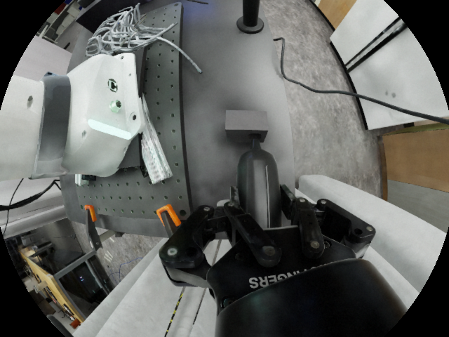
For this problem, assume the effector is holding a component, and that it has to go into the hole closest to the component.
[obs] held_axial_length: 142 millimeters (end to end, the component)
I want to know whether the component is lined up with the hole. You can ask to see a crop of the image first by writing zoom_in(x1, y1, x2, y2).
zoom_in(200, 110, 300, 210)
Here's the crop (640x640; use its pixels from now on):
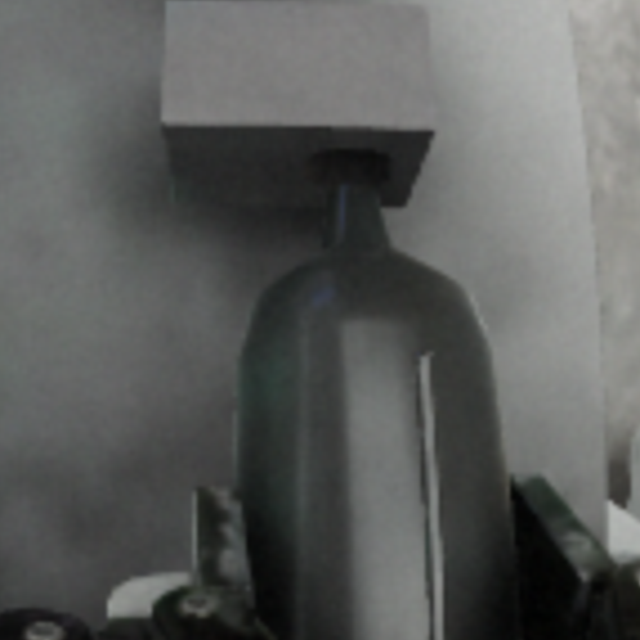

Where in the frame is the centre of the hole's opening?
(349, 168)

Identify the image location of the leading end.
(352, 196)

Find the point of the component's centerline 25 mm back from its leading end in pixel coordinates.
(360, 314)

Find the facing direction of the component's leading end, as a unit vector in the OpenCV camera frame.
[0.03, -0.93, 0.37]

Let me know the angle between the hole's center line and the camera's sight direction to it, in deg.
65

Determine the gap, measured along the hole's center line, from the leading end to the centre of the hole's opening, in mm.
5.8

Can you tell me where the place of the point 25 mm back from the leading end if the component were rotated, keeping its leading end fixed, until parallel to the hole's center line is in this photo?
(355, 321)

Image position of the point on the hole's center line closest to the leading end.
(350, 195)

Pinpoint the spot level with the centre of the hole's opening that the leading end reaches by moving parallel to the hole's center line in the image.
(351, 168)

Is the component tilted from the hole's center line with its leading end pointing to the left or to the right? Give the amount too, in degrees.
2° left

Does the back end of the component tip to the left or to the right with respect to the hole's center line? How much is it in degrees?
2° right

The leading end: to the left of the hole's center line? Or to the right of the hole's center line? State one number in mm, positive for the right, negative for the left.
0.3

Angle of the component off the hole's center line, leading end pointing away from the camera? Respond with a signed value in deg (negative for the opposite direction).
8

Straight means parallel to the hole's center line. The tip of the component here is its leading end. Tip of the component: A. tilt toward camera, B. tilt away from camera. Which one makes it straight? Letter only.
A
